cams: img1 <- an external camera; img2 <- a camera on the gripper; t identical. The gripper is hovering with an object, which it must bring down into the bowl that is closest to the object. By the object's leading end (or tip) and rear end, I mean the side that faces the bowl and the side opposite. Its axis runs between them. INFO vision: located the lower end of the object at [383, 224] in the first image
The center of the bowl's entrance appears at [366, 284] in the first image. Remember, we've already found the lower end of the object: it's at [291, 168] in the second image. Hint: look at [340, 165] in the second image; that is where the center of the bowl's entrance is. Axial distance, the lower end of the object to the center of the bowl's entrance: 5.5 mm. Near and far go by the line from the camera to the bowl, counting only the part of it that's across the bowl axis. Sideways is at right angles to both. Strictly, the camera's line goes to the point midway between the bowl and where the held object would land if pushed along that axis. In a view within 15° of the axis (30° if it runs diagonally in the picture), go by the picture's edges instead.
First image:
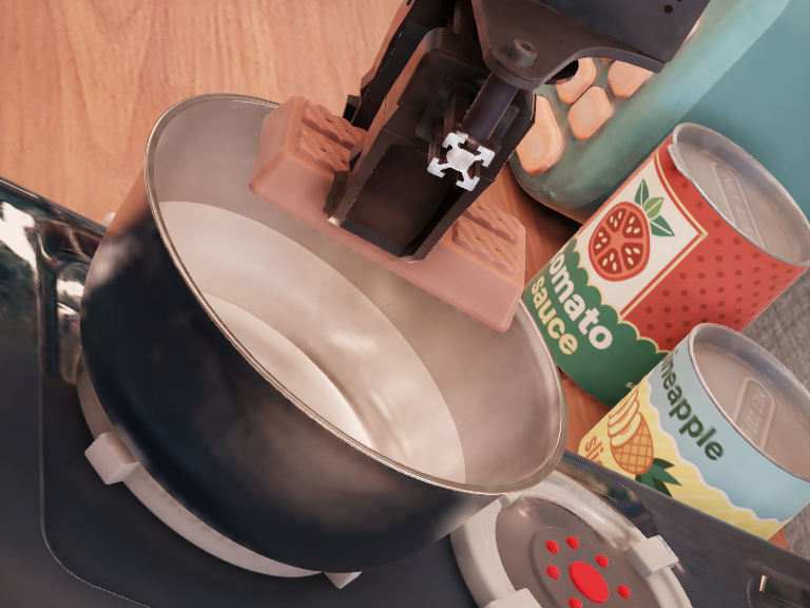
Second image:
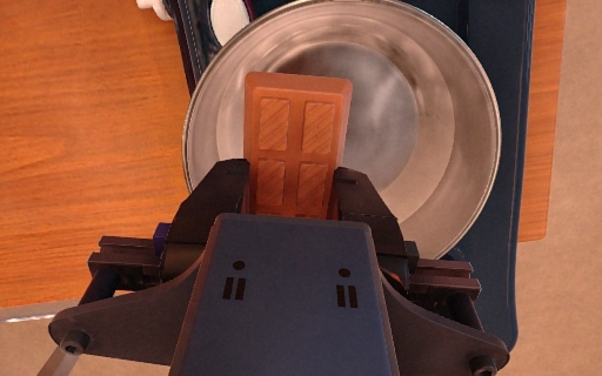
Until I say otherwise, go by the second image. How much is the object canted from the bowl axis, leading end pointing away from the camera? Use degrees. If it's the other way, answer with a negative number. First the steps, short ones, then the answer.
If it were straight, the object would be seen about 21° from end-on
It's seen about 26° from end-on
Its rear end leans 26 - 21 = 5° farther from the camera, so its leading end points closer to the camera
Answer: -5
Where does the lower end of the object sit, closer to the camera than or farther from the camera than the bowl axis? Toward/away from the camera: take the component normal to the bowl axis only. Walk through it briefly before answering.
The second image: leading end at [291, 168], bowl at [340, 165]
The first image: leading end at [383, 224], bowl at [366, 284]
Let g be the gap along the axis, d the offset away from the second image's camera, and s the offset to the right in the second image
s ≈ -17.8 mm
In the second image it looks -2.7 mm out along the axis: 0.36 g + 0.92 d + 0.15 s = -2.7
In the first image it looks 12.7 mm out along the axis: 0.89 g - 0.22 d - 0.41 s = 12.7
Solving: g = 5.5 mm, d = -2.2 mm
Answer: closer
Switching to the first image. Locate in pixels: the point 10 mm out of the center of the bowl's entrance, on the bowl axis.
[393, 254]
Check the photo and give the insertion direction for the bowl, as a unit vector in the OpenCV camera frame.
[-0.60, 0.65, 0.46]
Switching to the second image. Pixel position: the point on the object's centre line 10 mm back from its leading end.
[291, 181]
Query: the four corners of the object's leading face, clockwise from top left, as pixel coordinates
[245, 69], [353, 78], [329, 247], [242, 241]
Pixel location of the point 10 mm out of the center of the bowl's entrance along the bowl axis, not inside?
[342, 175]
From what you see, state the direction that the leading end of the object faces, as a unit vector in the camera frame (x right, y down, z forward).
[0.01, -0.48, 0.88]
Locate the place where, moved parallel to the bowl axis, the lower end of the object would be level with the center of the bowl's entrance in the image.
[292, 163]
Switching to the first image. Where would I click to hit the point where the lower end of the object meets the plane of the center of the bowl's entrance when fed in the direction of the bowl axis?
[369, 240]
